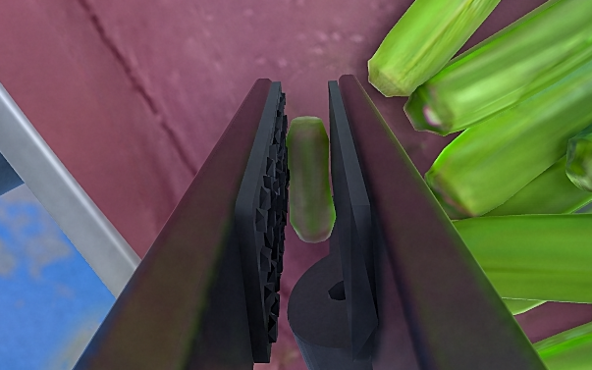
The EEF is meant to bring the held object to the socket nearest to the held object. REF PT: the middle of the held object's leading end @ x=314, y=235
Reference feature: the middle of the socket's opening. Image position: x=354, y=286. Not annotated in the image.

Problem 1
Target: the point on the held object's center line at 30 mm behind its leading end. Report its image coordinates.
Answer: x=301, y=127

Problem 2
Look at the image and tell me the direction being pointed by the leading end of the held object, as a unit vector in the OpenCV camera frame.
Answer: [0.13, 0.94, 0.31]

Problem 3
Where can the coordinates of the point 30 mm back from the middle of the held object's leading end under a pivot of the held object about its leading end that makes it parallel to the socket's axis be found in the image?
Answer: x=272, y=127

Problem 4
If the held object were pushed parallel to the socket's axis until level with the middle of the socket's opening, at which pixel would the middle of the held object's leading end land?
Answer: x=332, y=280

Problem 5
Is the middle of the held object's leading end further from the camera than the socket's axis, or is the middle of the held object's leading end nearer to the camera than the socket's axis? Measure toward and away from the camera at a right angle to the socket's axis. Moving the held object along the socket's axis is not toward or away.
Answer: Further

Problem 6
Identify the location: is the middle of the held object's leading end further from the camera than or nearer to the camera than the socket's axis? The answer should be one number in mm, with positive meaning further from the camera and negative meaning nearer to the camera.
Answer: 5

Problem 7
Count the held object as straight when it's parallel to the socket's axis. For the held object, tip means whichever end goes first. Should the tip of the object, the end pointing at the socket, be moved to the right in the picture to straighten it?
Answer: Yes

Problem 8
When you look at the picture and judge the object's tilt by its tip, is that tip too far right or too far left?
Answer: The tip is too far left.

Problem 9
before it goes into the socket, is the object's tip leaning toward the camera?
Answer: no

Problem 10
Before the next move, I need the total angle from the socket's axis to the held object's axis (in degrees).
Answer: 17 degrees
